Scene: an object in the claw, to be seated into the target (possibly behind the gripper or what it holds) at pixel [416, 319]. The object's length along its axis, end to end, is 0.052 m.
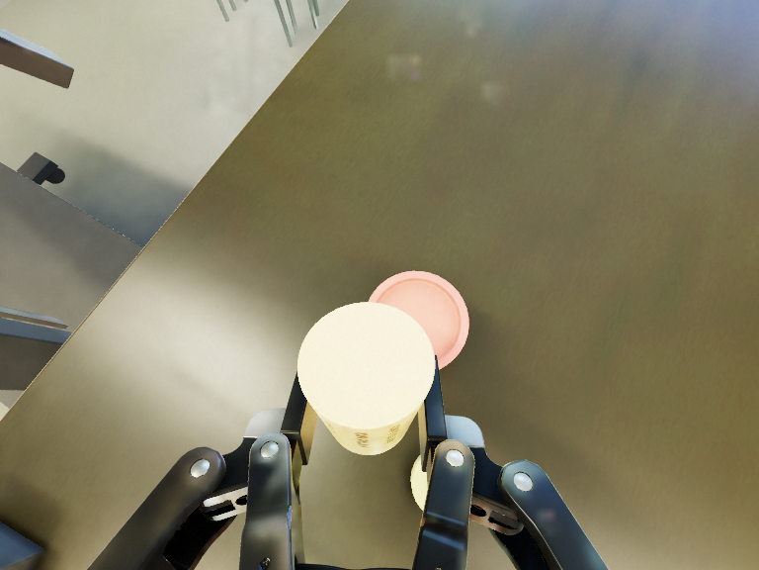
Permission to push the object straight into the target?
No. Tilt the object's top 3 degrees left and 20 degrees down in the image, pivoting on its lower end. Shift the object 23.0 mm right and 43.8 mm up in the image. Then guide it straight in.
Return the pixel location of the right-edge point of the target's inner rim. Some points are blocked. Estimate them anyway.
(461, 319)
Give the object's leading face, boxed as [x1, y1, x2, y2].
[327, 371, 410, 455]
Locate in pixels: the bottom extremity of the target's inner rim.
(417, 365)
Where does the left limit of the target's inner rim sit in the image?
(371, 320)
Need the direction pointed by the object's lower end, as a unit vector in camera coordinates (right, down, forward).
[-0.01, 0.62, 0.79]
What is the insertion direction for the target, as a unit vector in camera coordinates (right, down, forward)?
[0.06, 0.30, 0.95]
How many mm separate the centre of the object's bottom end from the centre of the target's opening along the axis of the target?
Hard to tell from nearly end-on: probably 0 to 19 mm. A look from the side would settle it.
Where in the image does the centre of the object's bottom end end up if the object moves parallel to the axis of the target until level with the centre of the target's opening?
(371, 409)
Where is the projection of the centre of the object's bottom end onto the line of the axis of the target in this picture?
(417, 314)
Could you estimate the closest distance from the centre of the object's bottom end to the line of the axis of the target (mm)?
49.4
